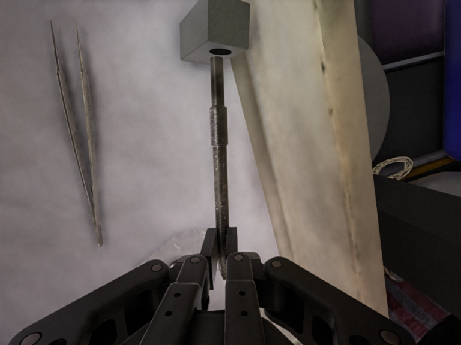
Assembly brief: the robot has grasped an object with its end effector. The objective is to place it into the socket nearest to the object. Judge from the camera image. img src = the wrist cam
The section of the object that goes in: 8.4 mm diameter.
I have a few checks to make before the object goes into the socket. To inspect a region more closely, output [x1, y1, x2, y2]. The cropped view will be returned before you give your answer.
[150, 20, 250, 120]
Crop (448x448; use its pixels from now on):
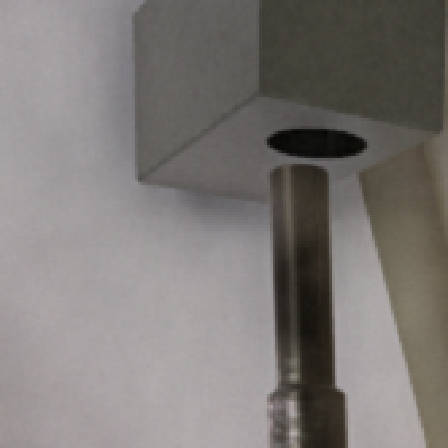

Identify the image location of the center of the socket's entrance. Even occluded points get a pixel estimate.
(316, 144)

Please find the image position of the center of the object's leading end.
(298, 173)

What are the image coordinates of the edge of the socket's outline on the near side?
(317, 128)

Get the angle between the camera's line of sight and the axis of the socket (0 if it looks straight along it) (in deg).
74°

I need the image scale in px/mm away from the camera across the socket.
2.2

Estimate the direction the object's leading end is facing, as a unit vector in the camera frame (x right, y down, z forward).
[-0.03, -0.99, -0.14]

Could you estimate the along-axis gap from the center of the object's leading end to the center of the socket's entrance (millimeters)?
4.3 mm

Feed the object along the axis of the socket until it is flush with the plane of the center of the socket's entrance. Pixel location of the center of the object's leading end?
(299, 140)

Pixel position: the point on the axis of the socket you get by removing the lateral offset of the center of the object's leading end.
(316, 177)

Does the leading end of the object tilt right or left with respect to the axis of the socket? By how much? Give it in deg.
left, 3°

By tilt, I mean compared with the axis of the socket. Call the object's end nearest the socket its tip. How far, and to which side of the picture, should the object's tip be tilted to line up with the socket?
3° to the right

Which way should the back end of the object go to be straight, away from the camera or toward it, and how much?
Away from the camera, 4 degrees.

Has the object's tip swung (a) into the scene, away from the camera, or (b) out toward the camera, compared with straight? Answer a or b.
a
